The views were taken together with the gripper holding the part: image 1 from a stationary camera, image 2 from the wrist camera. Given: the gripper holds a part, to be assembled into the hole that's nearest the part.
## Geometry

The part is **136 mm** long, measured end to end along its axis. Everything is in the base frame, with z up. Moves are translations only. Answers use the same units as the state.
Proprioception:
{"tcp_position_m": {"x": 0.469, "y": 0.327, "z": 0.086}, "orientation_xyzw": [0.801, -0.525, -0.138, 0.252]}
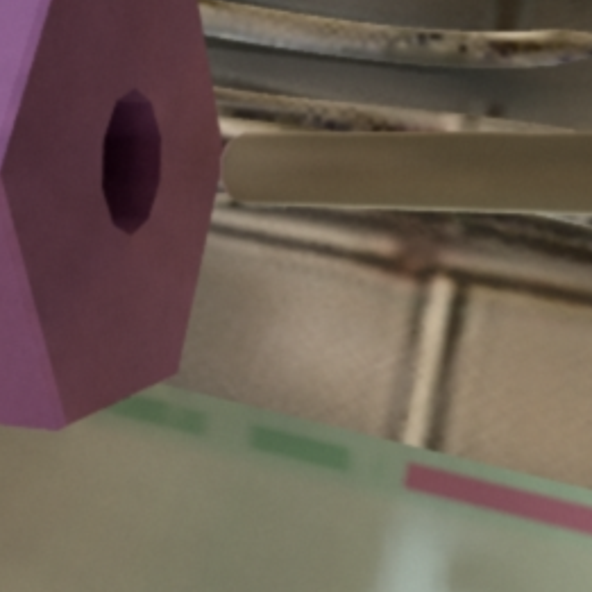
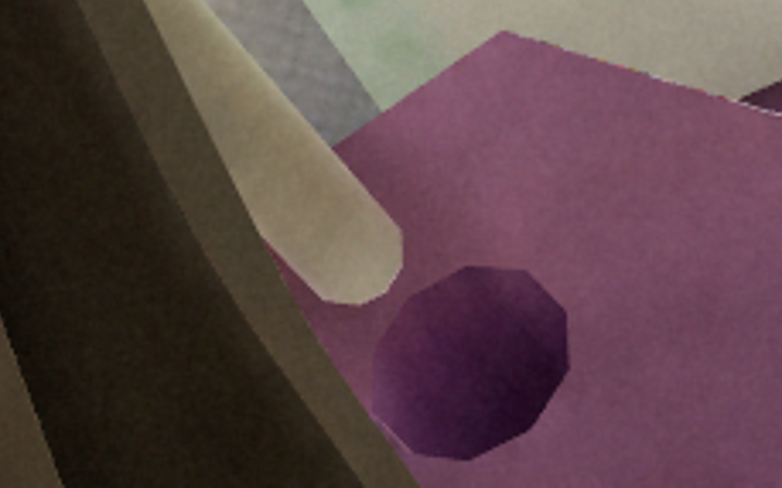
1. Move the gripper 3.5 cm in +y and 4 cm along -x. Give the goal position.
{"x": 0.429, "y": 0.362, "z": 0.086}
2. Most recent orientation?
[0.801, -0.525, -0.138, 0.252]
